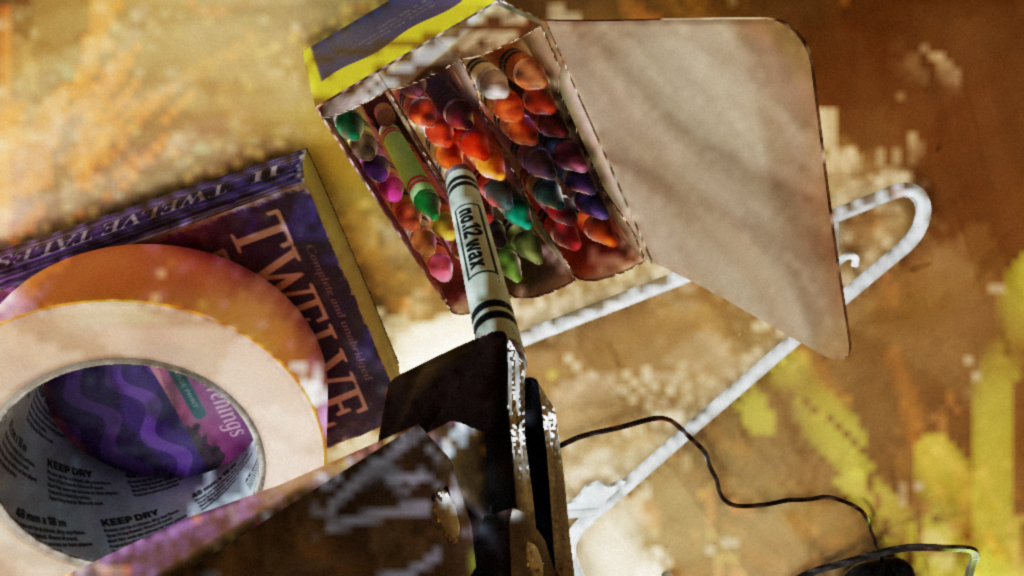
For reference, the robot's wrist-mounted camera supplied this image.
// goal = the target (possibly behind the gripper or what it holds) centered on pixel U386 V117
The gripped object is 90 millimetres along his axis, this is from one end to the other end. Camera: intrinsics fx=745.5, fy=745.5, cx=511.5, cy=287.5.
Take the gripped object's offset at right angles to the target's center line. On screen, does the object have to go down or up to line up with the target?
Down
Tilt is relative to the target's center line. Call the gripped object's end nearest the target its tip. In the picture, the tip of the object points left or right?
right
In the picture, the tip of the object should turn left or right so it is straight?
left
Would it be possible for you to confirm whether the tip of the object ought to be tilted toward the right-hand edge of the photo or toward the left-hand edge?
It ought to be tilted toward the left-hand edge.
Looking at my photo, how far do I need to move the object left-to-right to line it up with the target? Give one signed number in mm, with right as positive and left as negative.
-6 mm
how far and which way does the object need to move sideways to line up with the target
6 mm left
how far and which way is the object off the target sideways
6 mm right
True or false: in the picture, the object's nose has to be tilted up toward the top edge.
False
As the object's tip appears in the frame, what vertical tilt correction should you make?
Tip tilted down
